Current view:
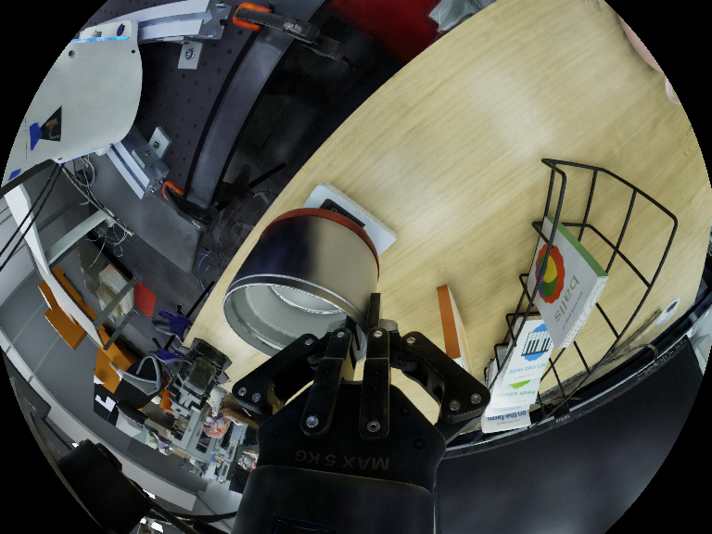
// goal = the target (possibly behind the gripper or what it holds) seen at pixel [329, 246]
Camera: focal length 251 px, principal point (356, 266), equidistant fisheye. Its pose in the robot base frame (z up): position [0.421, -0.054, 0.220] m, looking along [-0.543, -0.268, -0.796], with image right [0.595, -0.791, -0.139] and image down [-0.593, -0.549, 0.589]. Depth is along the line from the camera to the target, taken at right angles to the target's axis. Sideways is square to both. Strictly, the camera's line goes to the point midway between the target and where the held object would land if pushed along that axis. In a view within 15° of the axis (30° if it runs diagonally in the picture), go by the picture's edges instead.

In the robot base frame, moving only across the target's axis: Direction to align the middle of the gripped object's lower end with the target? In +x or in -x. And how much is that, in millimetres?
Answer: +x, 5.3 mm
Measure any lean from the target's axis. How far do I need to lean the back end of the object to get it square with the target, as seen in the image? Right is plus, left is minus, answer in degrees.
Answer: -3.1°
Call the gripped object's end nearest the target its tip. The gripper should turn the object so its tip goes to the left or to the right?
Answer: So the tip goes to the right.
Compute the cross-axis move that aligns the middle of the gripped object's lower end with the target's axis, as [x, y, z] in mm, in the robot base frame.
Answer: [5.3, -3.2, 0.0]
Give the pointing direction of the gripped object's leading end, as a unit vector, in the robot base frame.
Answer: [0.09, 0.08, -0.99]
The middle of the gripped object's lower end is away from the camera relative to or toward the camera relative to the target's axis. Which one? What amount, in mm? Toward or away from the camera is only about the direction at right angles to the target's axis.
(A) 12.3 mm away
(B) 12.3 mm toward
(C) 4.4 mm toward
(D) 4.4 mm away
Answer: D
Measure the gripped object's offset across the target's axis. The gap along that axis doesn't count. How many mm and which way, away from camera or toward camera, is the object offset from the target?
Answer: 4.4 mm away from the camera.
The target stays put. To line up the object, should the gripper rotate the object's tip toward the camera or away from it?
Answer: Rotate the tip 5.9° away from the camera.
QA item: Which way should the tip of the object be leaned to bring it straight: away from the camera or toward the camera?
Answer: The tip should be leaned 5.9° away from the camera.
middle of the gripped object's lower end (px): (318, 258)
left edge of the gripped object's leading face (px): (264, 237)
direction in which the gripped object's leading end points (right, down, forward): [0.13, -0.68, 0.72]
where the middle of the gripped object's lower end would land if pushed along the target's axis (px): (323, 248)
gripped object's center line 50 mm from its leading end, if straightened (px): (302, 294)
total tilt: 6.7°
